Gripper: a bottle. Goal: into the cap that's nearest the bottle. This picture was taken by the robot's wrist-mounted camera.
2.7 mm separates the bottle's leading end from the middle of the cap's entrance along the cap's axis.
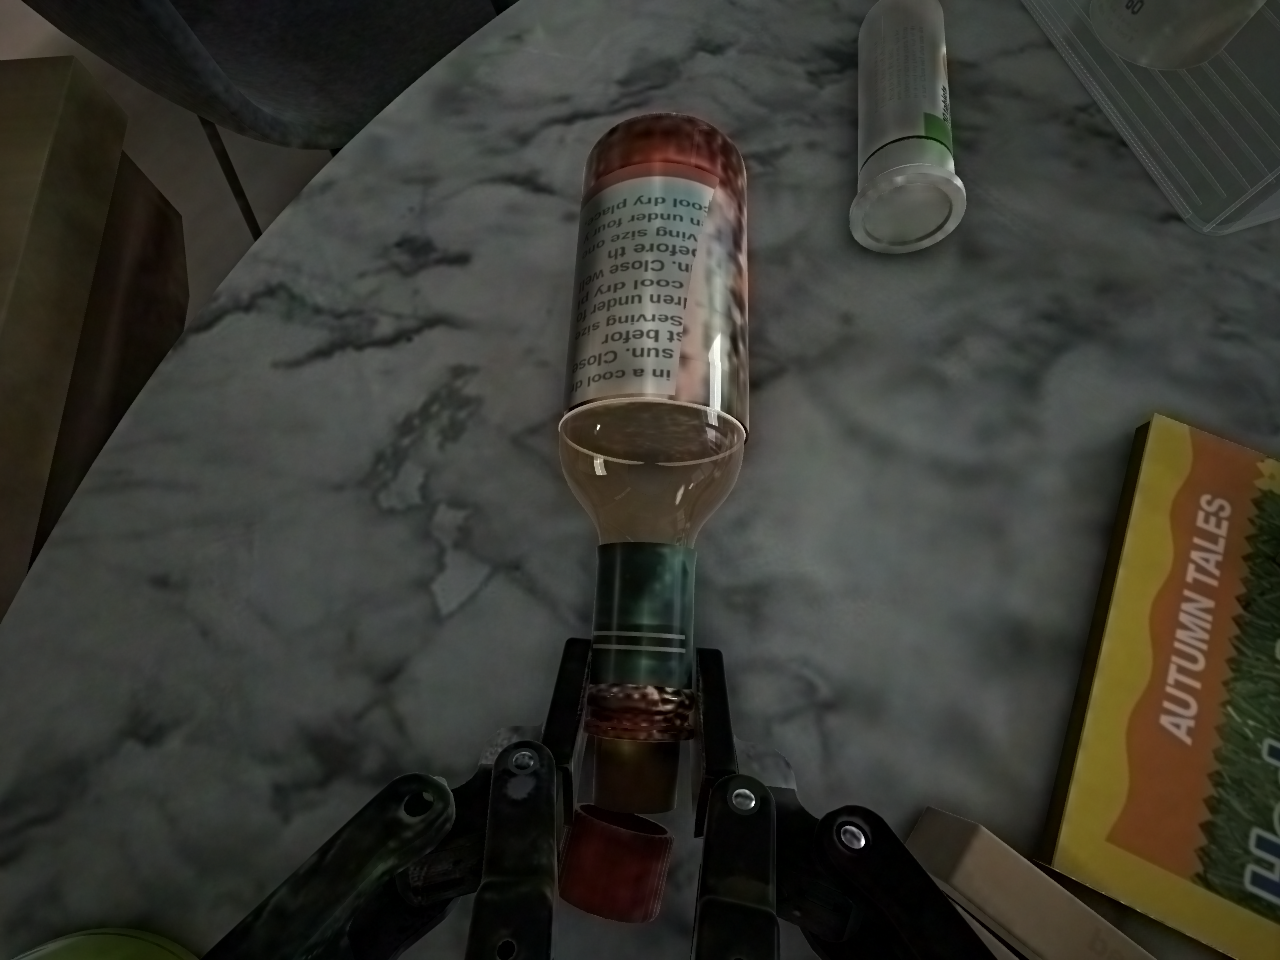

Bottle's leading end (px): (634, 805)
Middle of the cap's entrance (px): (623, 819)
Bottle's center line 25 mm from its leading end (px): (639, 689)
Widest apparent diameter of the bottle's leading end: 84 px
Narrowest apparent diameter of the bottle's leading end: 19 px
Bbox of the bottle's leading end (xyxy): [592, 796, 675, 815]
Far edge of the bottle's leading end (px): (635, 796)
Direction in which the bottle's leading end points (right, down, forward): [-0.05, 0.96, -0.28]
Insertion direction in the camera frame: [-0.25, 0.92, -0.31]
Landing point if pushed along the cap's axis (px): (631, 817)
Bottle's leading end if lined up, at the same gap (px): (626, 806)
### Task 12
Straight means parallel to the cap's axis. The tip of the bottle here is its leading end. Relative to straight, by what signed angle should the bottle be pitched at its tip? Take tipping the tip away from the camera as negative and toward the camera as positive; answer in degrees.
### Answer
+3°
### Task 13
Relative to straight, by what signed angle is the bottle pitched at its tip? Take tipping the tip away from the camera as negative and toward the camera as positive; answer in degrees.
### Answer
-3°
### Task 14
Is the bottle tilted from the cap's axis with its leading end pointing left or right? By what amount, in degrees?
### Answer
12° right
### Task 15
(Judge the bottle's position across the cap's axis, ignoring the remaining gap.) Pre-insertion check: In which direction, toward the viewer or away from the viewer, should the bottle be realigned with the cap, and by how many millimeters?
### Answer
Toward the viewer, 4.8 mm
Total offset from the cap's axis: 5.1 mm
